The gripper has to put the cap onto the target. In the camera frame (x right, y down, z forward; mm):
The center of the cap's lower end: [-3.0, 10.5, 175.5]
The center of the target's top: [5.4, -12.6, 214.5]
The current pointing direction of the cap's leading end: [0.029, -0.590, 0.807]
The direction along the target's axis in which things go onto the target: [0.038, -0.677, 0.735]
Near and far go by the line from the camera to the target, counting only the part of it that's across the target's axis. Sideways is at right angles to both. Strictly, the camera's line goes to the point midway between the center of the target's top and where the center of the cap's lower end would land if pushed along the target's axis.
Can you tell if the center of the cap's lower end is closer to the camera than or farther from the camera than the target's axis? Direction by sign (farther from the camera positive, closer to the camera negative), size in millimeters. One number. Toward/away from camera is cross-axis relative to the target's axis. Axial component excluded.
-9
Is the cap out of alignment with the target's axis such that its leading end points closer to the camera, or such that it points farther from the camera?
Farther
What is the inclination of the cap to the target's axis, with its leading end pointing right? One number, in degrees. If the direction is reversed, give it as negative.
0
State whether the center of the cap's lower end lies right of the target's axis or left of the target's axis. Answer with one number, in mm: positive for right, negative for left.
-7
